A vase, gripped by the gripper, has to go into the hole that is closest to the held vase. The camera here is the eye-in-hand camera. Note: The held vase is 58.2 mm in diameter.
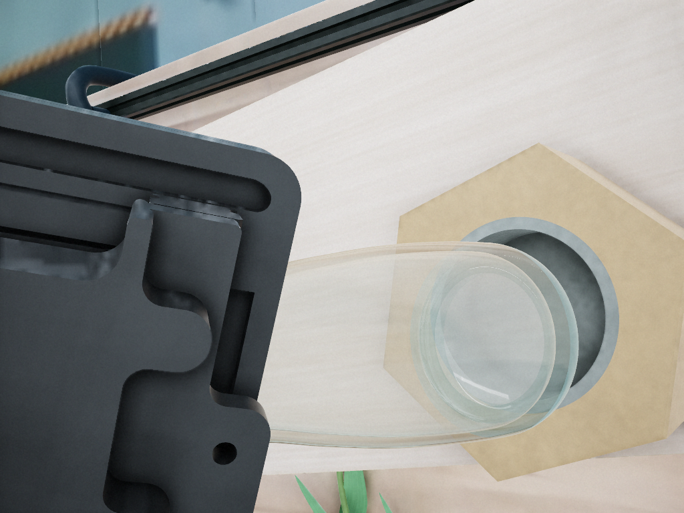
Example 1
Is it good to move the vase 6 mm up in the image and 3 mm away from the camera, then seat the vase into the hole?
No. Tilt the vase's tail end 4° down in the image and 12° towards the camera, pivoting on its leading end. Then make that move, and push it straight in.

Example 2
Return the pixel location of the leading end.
(497, 338)

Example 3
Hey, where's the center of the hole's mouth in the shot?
(517, 314)

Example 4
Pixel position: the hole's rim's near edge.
(603, 298)

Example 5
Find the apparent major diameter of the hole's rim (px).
173

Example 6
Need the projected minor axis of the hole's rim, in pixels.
163

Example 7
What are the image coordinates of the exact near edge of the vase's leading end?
(579, 322)

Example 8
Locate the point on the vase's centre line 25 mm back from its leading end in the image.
(446, 341)

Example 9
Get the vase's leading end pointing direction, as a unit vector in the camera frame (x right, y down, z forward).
[0.74, 0.04, 0.68]

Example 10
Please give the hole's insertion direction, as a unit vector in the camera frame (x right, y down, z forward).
[0.58, 0.01, 0.82]

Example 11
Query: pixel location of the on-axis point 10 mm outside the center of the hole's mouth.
(505, 316)

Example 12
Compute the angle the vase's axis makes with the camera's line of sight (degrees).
35

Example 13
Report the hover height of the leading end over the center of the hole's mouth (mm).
27

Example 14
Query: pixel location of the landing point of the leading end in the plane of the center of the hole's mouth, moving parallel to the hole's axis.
(529, 331)

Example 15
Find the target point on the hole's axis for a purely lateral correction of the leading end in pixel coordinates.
(484, 319)
